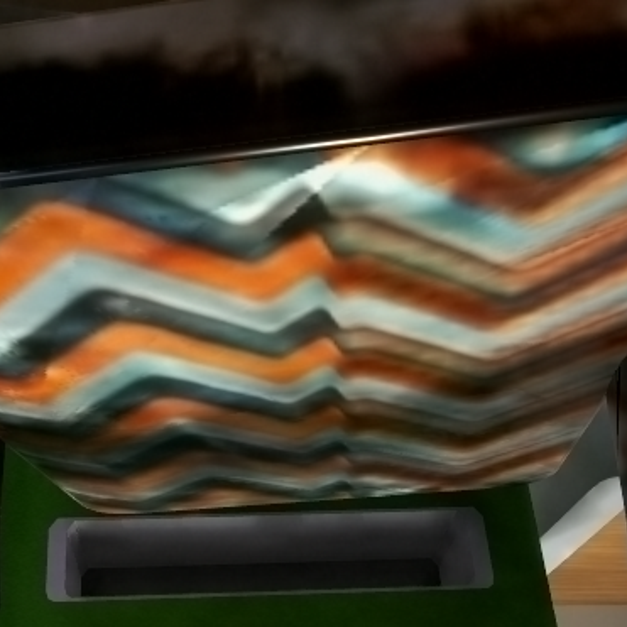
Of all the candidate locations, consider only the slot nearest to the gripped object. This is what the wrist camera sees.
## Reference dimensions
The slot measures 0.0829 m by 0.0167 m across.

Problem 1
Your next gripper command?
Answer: Swing the gripped object's back end 7.1° right and 13.7° away from the camera, pivoting on its leading end. Shift the gripped object 5 mm left and 5 mm towards the camera. Then guide it straight in.
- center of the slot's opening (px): (269, 552)
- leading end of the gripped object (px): (312, 463)
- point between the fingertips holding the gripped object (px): (276, 210)
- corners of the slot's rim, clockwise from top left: (67, 521), (464, 510), (477, 585), (64, 597)
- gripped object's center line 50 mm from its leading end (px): (288, 355)
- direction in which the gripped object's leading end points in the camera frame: [0.14, 0.25, 0.96]
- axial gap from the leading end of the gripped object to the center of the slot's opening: 31 mm
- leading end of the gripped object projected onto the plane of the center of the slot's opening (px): (297, 533)
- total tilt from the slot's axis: 15.4°
